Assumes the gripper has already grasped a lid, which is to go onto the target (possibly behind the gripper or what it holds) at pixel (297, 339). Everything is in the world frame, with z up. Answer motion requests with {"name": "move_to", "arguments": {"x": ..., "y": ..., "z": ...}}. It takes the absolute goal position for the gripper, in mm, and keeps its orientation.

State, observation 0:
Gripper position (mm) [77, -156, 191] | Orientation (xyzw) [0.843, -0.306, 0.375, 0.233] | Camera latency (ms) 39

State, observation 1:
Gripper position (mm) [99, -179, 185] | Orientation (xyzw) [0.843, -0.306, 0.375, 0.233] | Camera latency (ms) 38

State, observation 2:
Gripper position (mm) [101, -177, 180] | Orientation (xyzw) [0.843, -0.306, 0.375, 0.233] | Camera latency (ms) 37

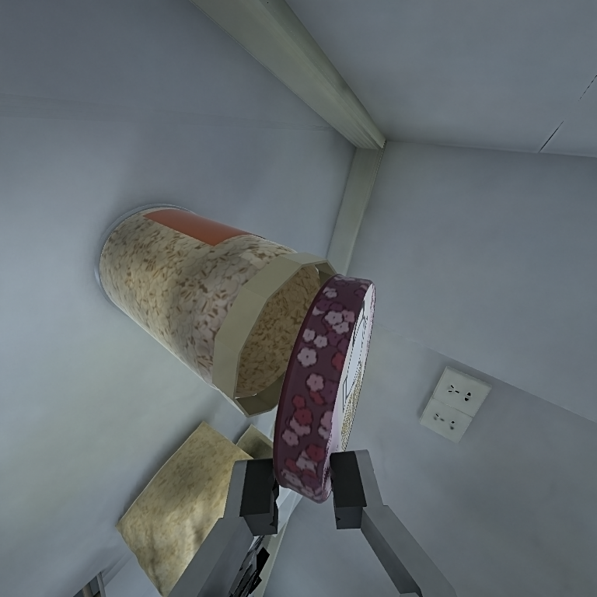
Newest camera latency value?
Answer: 37 ms
